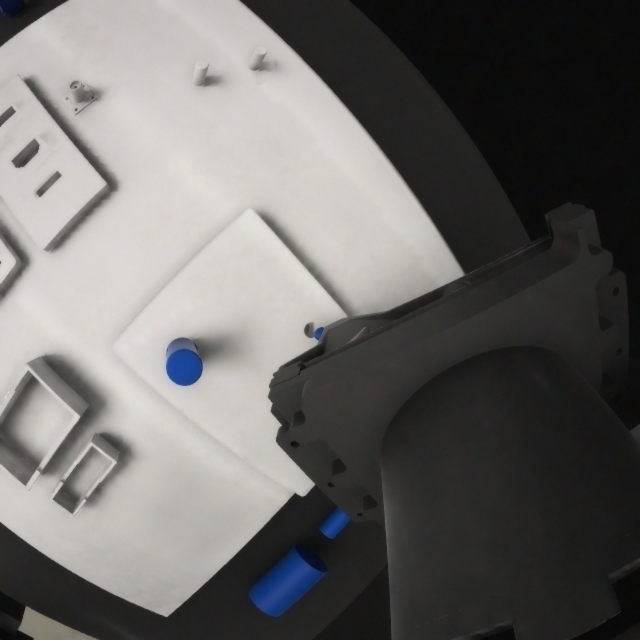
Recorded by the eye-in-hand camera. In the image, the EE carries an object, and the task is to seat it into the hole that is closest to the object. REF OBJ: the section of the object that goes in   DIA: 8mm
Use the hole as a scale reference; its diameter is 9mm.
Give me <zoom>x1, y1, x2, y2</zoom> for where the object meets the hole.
<zoom>260, 280, 360, 380</zoom>
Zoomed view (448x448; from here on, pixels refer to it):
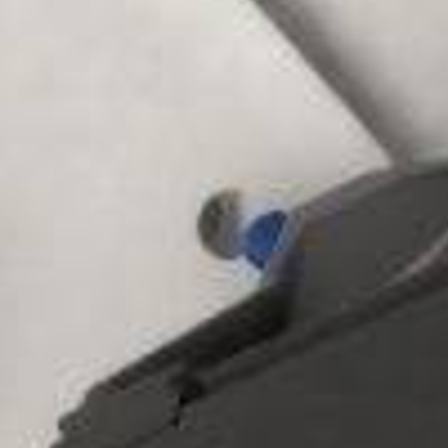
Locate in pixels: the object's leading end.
(271, 240)
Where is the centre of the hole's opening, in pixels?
(231, 224)
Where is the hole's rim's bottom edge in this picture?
(223, 258)
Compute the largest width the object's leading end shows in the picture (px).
63
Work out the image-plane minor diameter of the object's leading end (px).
55
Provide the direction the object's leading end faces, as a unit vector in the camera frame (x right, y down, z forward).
[-0.44, -0.16, 0.88]
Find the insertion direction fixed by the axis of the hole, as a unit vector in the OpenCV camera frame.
[-0.42, -0.07, 0.90]
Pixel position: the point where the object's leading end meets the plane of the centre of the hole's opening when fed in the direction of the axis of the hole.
(256, 237)
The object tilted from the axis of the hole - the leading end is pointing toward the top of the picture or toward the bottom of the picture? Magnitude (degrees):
Unclear from this view: probably between 11° up and 30° down. I'd look again from closer, or from another side.
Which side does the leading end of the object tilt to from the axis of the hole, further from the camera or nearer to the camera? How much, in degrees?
Can't tell exactly from this view: probably between 19° nearer and 22° further. I'd look again from closer, or from another side.
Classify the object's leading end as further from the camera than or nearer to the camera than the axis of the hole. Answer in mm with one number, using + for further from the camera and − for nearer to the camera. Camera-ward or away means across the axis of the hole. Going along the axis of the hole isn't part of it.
+3.9
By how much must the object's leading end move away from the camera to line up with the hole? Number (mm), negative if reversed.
-3.9
